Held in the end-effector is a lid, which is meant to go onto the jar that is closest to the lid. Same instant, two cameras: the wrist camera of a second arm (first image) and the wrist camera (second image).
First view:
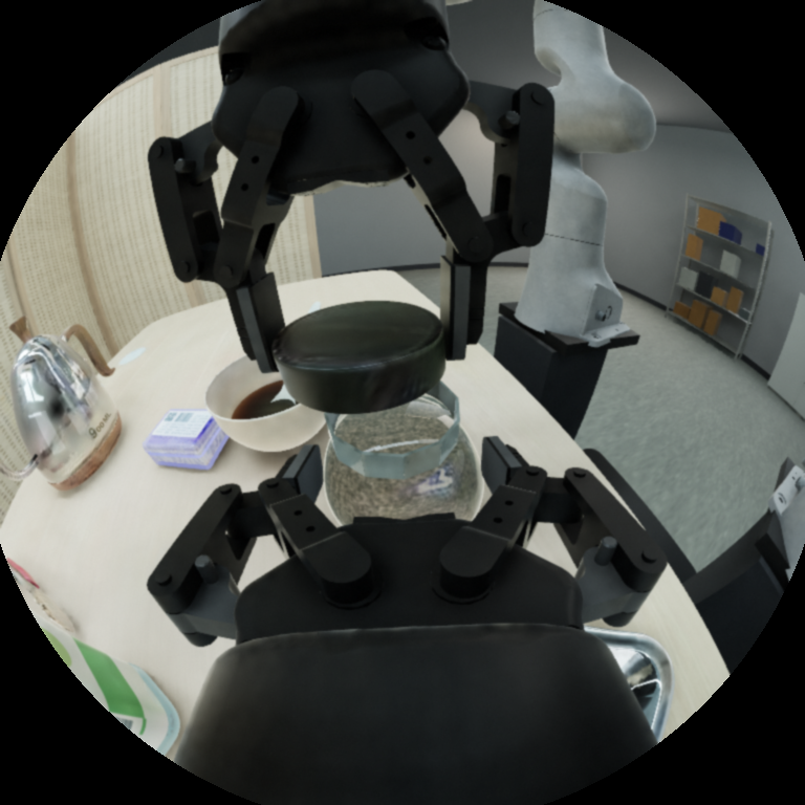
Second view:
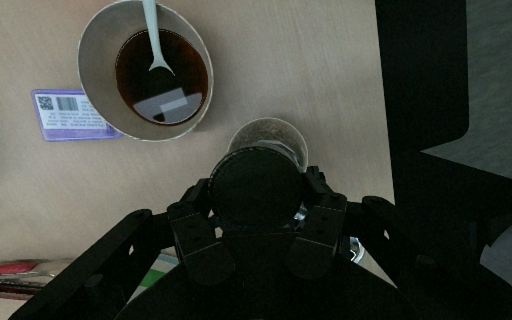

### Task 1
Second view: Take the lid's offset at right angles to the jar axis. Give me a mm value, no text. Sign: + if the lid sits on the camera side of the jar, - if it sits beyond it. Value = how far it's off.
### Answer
3.8
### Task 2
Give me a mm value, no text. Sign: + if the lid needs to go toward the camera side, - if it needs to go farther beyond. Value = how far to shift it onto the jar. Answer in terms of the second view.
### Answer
-3.8
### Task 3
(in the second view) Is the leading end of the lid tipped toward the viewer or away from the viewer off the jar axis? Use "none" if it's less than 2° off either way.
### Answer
none
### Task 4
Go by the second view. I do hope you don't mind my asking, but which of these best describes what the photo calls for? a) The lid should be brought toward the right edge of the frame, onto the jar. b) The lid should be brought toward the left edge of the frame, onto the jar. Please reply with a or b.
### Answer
a
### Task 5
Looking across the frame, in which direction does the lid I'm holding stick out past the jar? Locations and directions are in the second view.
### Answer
To the left.
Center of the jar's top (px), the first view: (392, 405)
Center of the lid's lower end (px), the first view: (363, 363)
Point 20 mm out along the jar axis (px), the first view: (389, 366)
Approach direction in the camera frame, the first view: [0.04, 0.80, 0.60]
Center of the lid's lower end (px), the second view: (256, 184)
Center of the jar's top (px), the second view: (268, 177)
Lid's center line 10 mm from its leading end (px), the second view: (257, 189)
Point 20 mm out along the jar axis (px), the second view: (270, 186)
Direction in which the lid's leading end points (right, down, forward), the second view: [-0.03, -0.28, 0.96]
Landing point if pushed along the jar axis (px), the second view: (256, 175)
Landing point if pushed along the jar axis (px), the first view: (368, 403)
